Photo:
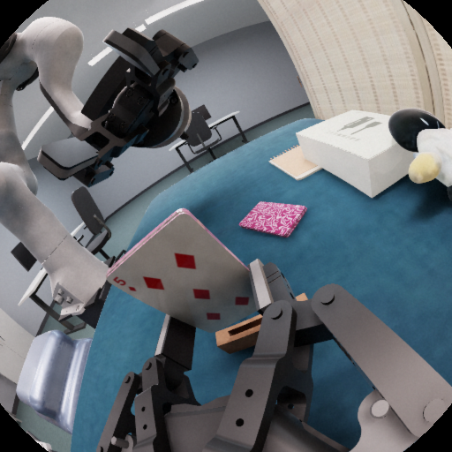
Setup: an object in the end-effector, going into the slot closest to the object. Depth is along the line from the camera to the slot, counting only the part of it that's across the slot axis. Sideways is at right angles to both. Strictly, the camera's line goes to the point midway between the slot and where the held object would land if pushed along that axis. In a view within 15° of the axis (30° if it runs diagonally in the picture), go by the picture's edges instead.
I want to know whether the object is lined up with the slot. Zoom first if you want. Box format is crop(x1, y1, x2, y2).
crop(60, 150, 330, 420)
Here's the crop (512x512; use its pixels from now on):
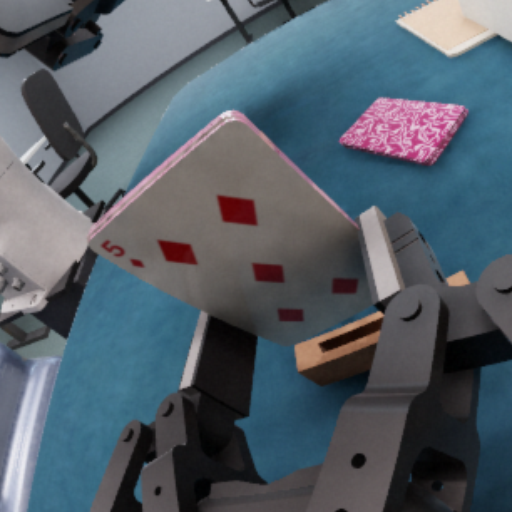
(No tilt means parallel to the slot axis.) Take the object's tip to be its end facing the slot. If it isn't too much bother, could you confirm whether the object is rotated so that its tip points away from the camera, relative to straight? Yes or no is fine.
Yes
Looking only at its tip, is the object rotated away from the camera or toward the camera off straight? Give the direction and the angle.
Away from the camera, 2°
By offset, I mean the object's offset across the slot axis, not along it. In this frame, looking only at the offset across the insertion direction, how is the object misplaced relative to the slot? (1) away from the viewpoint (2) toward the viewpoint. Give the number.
2
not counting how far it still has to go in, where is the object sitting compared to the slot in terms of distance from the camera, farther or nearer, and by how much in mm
nearer, 2.1 mm
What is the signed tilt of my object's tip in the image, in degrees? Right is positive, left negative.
10°
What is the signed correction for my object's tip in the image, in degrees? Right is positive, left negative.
-10°
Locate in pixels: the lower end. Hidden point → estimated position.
(345, 313)
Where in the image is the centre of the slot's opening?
(380, 323)
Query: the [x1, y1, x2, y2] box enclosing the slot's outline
[318, 290, 447, 352]
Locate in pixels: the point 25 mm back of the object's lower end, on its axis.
(305, 290)
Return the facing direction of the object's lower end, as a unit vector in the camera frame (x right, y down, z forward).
[0.57, 0.61, 0.55]
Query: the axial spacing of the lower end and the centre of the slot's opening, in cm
2.52
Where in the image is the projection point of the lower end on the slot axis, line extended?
(357, 297)
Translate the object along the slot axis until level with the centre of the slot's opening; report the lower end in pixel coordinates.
(370, 338)
